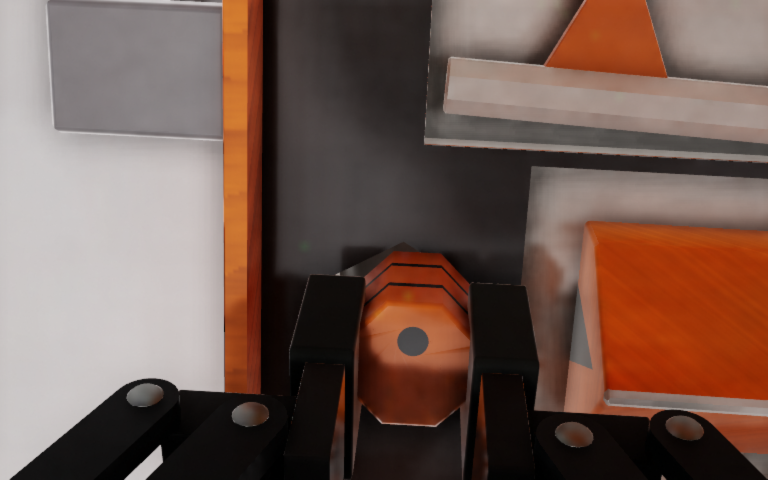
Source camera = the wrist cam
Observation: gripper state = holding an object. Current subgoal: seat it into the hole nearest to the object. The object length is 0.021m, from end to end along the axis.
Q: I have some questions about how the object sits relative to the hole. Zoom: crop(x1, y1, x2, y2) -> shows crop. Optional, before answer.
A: crop(290, 190, 550, 450)
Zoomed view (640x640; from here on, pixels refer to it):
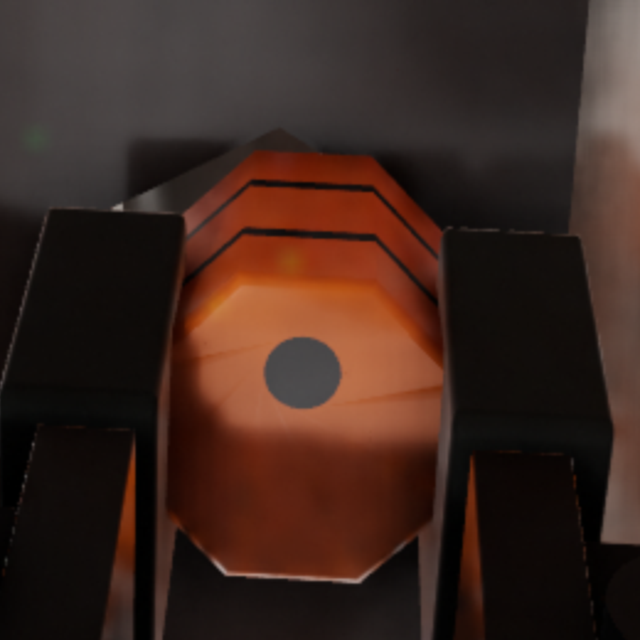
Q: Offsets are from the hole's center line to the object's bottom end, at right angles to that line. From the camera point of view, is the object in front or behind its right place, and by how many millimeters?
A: In front, 2.1 mm
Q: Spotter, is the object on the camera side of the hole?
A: Yes
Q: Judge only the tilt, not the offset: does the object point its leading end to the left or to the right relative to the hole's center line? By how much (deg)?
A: Left, 1°
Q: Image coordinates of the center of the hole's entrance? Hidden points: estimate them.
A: [271, 307]
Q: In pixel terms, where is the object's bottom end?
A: [307, 282]
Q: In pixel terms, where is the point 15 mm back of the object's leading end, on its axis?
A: [301, 385]
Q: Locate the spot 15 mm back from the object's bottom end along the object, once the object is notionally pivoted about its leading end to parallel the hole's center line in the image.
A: [298, 387]
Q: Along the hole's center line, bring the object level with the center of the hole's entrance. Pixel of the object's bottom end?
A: [307, 275]
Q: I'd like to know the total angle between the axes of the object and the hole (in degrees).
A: 1°
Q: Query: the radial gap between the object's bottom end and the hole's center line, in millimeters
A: 2.8 mm
